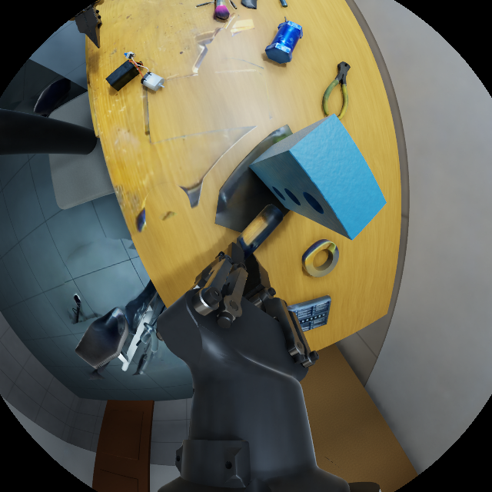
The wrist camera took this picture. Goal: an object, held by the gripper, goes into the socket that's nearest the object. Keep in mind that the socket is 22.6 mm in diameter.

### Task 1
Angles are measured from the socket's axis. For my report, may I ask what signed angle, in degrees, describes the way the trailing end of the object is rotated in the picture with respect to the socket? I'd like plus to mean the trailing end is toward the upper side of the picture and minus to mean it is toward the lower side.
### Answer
-4.4°

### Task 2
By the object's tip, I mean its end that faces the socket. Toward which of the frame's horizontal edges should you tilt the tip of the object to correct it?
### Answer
Toward the bottom edge

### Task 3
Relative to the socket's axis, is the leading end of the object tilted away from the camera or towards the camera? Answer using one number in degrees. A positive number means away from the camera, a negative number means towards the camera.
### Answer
3.3

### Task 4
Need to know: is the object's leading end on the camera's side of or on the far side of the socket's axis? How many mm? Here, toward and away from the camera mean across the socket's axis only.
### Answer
Can't tell exactly from this view: somewhere between 17 mm to the camera's side and 2 mm to the far side. I'd look again from closer, or from another side.

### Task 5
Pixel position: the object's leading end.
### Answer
(277, 209)

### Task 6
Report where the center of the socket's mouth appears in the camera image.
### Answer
(292, 197)

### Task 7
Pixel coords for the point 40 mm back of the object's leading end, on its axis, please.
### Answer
(249, 240)

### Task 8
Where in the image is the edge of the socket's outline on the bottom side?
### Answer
(300, 205)

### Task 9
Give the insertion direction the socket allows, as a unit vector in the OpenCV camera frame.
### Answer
[0.73, -0.67, -0.13]

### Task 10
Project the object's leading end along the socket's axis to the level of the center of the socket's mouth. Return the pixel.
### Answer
(292, 196)

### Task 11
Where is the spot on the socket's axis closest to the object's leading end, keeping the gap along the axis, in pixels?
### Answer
(277, 210)

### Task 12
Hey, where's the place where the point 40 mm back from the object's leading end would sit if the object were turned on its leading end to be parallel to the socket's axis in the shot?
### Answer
(246, 238)

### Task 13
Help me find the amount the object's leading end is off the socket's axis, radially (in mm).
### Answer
2 mm
